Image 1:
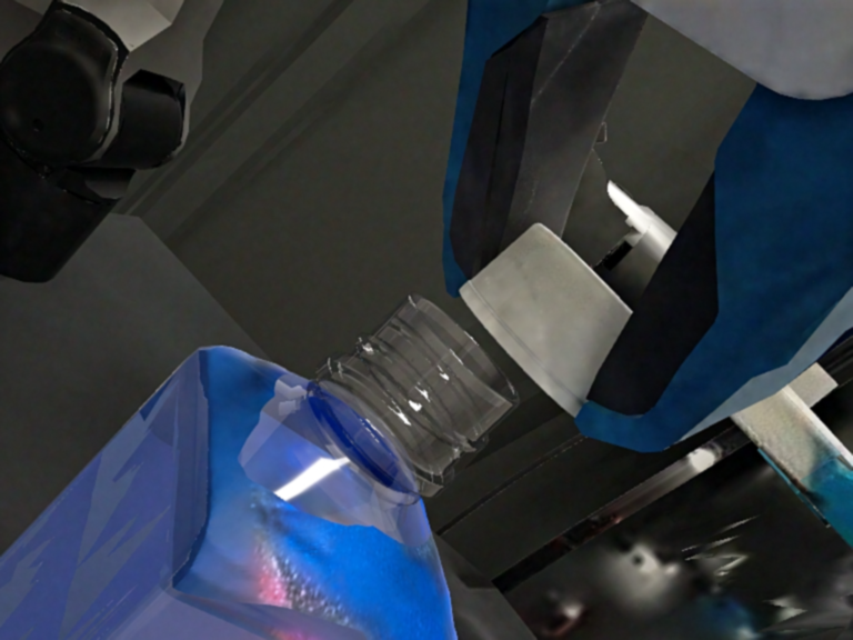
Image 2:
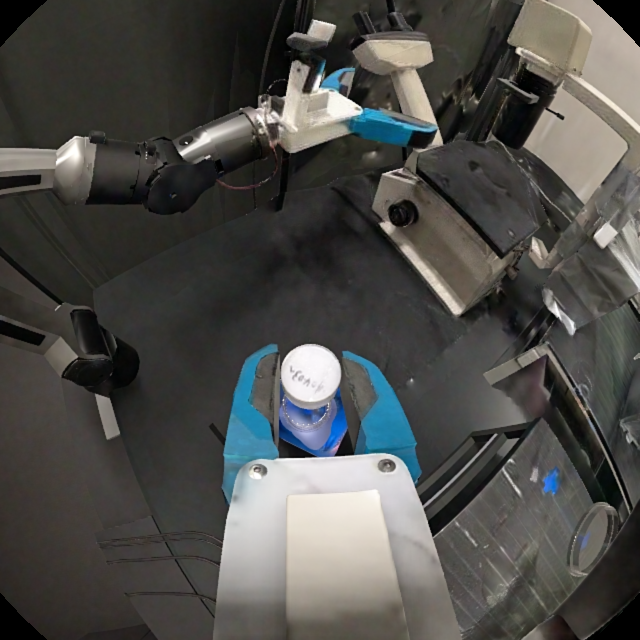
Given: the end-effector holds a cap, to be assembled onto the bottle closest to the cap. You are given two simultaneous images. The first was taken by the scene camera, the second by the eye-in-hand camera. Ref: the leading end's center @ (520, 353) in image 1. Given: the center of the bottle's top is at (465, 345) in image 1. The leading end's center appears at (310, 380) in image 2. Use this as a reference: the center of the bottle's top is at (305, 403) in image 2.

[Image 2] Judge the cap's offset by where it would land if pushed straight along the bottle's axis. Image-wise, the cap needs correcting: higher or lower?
Lower
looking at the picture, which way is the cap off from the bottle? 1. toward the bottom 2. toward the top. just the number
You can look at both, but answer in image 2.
2
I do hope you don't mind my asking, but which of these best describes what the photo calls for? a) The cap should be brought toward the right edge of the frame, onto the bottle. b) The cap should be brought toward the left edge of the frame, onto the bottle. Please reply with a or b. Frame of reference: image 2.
b
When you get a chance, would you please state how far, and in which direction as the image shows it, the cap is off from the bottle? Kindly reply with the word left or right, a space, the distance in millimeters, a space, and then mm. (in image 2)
right 3.0 mm
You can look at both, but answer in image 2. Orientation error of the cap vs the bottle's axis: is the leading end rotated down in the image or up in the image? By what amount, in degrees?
down, 1°
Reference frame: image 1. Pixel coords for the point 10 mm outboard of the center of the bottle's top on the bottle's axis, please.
(499, 312)
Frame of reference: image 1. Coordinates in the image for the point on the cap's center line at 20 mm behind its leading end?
(585, 293)
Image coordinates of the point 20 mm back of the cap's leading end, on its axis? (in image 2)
(310, 373)
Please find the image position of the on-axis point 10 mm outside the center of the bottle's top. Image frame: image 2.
(305, 401)
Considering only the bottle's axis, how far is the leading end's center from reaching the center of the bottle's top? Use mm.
5.8 mm
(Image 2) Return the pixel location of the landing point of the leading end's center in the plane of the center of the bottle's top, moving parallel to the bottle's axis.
(310, 382)
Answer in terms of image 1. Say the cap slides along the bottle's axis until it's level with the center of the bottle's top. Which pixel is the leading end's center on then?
(502, 371)
